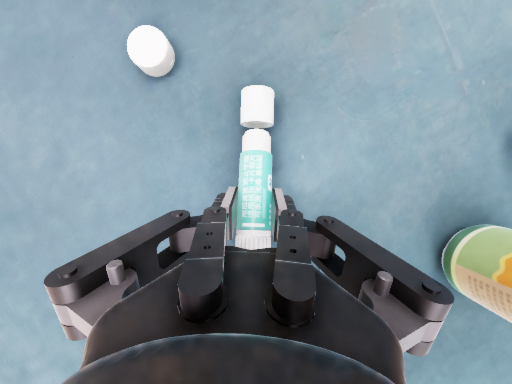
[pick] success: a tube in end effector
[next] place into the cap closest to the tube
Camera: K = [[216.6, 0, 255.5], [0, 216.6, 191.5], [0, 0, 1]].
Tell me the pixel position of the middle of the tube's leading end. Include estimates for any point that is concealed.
(256, 134)
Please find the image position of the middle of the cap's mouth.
(256, 125)
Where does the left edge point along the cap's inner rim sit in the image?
(242, 124)
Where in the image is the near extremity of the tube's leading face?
(257, 128)
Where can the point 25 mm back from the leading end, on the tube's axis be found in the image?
(255, 166)
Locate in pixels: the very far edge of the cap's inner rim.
(256, 128)
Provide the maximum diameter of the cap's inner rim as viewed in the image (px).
28 px
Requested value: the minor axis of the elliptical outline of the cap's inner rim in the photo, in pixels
6 px
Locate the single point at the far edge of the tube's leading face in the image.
(256, 139)
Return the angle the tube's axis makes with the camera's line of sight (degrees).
64.7 degrees
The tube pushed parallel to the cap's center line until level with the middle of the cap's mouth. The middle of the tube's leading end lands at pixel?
(257, 124)
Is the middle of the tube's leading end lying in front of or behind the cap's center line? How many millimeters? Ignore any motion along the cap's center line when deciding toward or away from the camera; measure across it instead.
Hard to tell from this view: somewhere between 9.0 mm in front and 6.0 mm behind. A closer look or another angle would help.
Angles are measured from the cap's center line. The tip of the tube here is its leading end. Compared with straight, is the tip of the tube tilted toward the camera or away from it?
The tip is tilted 15.1° away from the camera.
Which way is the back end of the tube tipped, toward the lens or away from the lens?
Toward the lens
